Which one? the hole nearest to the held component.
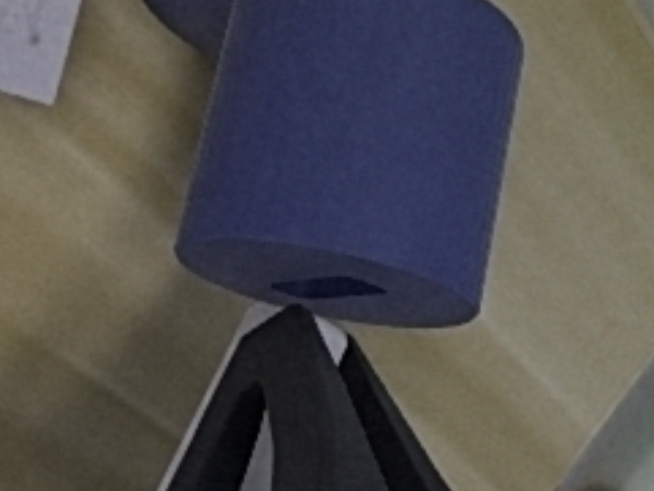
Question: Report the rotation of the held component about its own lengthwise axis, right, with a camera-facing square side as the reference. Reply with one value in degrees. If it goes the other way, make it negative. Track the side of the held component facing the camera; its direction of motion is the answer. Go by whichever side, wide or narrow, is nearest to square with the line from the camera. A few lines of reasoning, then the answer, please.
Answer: Across its leading end, its midline runs from (282, 305) to (317, 326)
Square to the camera, that would run from (278, 305) to (321, 326)
So it's rolled about 32° right
Final answer: 32

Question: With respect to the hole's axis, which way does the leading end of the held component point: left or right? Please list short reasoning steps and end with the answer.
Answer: Leading end at (300, 316)
10 mm back along its center line: (274, 368)
If it were straight, that would be at (288, 373)
The difference has a component of 14.1 px left
At about 5.9 px/mm, that's 14.1 / 5.9 = 2.4 mm
Its back end leans asin(2.4 / 10) = 14° that way, so its leading end points right
Final answer: right

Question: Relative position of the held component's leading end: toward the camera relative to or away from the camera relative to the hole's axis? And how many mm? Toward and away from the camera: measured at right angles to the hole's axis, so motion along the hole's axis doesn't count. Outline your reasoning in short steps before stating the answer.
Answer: Leading end at (300, 316), hole at (324, 288)
Gap along the axis ≈ 4.8 mm
Pushed straight in, it lands at (306, 289)
Its miss has a component of 4.5 px away from the camera
Scale that way ≈ 1.24 px/mm
Offset = 4.5 / 1.24 = 3.6 mm
Final answer: 3.6 mm away

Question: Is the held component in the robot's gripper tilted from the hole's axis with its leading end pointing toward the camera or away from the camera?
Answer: toward
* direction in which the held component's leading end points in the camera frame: [0.43, -0.89, 0.15]
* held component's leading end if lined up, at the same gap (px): (318, 316)
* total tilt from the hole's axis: 14°
